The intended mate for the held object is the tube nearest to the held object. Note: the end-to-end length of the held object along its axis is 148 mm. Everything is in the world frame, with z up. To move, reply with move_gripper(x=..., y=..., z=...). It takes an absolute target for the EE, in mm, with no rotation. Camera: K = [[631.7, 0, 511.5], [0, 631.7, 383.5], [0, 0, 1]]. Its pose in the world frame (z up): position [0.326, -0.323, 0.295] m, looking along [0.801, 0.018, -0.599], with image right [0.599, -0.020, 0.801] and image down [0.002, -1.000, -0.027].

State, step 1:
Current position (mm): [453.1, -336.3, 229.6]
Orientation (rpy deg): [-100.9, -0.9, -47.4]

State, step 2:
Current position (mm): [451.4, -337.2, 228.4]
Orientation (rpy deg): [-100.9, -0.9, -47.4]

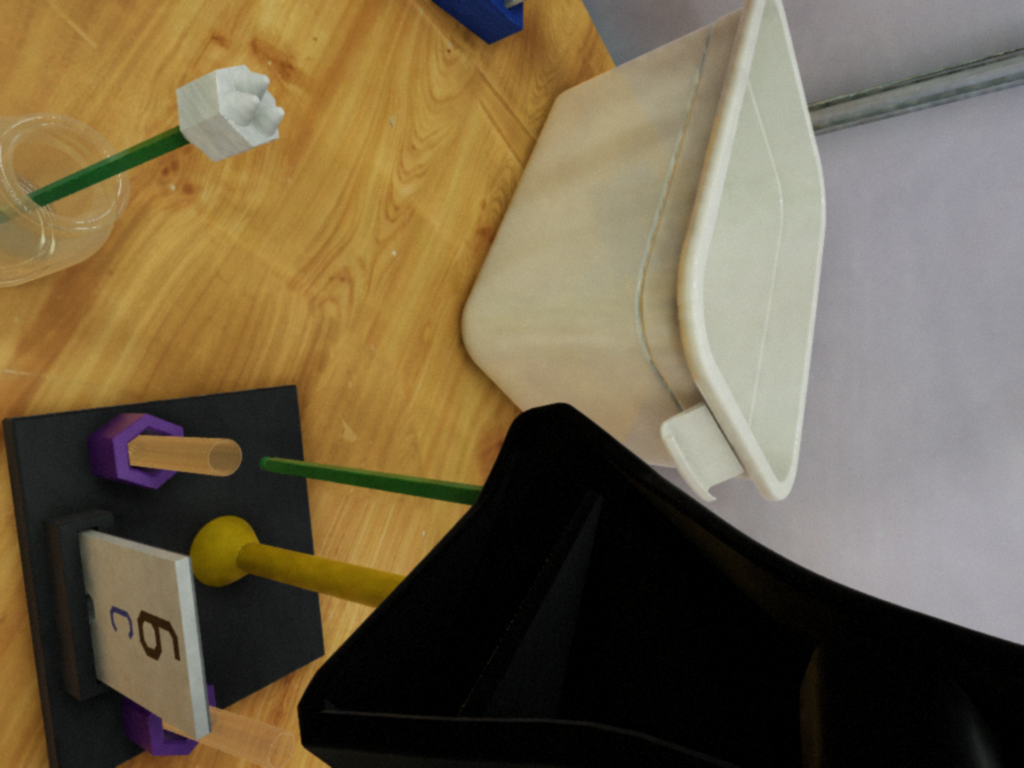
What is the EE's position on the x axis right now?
451.4

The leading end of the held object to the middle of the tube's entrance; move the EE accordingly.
move_gripper(x=441.7, y=-334.8, z=221.4)

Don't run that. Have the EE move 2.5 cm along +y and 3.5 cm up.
move_gripper(x=451.4, y=-312.2, z=263.4)

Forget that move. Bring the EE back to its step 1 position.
move_gripper(x=453.1, y=-336.3, z=229.6)
